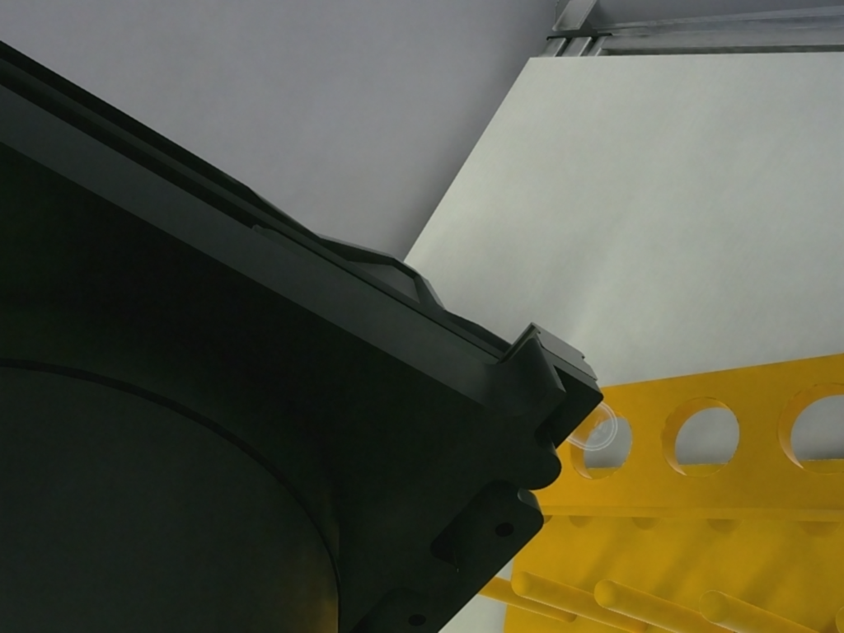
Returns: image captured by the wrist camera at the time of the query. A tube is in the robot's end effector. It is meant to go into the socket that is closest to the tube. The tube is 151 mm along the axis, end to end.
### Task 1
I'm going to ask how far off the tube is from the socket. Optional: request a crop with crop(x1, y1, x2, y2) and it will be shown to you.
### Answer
crop(530, 400, 690, 560)
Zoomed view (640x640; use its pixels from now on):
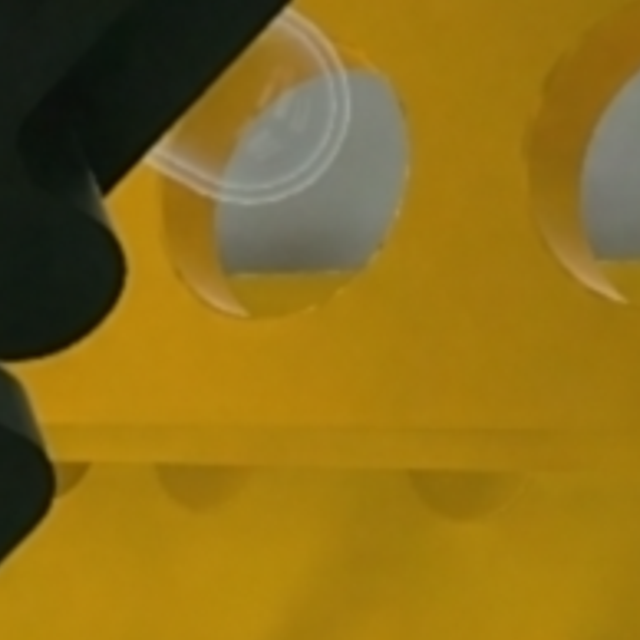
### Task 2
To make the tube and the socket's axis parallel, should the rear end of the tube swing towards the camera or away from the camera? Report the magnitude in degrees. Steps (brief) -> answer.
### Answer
Leading end at [317, 141]
10 mm back along its center line: [218, 85]
If it were straight, that would be at [236, 95]
The difference has a component of 22.7 px away from the camera
At about 10.66 px/mm, that's 22.7 / 10.66 = 2.1 mm
Its rear end leans asin(2.1 / 10) = 12° that way, so its leading end points towards the camera
=> Towards, 12 degrees
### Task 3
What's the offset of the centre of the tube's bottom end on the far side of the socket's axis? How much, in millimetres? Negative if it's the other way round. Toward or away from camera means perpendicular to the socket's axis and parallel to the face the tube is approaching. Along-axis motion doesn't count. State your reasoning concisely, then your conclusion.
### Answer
Leading end at [317, 141], socket at [277, 173]
Gap along the axis ≈ 3.4 mm
Pushed straight in, it lands at [343, 156]
Its miss has a component of 49.6 px towards the camera
Scale that way ≈ 10.69 px/mm
Offset = 49.6 / 10.69 = 4.6 mm
=> -4.6
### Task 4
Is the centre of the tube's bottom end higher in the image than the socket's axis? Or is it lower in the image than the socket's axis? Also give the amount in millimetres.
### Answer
Higher, 3.6 mm
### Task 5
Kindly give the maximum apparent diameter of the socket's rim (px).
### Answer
291 px
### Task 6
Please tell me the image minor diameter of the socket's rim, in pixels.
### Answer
231 px
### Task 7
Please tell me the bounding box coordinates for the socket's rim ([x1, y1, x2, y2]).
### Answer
[158, 36, 405, 316]
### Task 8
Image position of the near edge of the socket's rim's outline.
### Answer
[384, 234]
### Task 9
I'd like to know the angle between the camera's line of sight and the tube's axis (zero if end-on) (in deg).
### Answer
52 degrees
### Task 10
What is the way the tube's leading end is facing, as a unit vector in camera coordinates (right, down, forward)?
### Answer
[0.81, 0.47, 0.34]
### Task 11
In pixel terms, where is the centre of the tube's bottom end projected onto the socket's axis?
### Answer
[251, 159]
